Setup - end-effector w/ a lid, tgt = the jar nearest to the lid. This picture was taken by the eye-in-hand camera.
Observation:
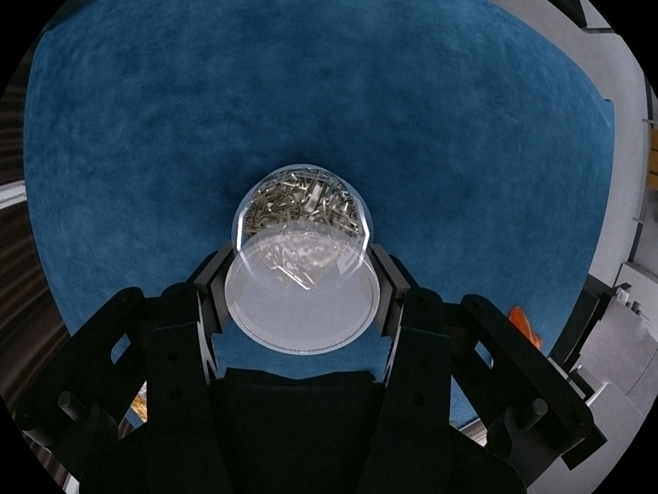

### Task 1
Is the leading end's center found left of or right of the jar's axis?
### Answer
Left
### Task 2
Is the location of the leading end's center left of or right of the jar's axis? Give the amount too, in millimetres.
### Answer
Left, 1.6 mm
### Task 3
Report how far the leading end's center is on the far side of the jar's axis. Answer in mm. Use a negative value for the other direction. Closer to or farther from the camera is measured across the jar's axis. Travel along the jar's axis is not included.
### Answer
18.9
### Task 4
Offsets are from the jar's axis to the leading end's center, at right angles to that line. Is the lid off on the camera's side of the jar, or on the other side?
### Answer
the other side
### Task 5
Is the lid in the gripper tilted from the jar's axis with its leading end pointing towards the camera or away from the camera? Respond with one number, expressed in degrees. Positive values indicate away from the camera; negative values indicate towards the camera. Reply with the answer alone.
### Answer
-4.2
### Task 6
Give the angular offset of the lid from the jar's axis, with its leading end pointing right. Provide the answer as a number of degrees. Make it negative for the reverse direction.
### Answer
3.9
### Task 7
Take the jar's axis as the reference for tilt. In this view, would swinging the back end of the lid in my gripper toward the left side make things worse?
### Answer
Yes
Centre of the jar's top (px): [303, 240]
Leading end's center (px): [302, 290]
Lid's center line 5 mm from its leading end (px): [301, 298]
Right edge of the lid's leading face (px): [374, 287]
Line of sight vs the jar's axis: 20.0°
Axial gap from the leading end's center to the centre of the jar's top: 4.4 mm
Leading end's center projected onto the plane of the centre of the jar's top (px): [301, 285]
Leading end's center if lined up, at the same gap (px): [303, 245]
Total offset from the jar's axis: 18.9 mm
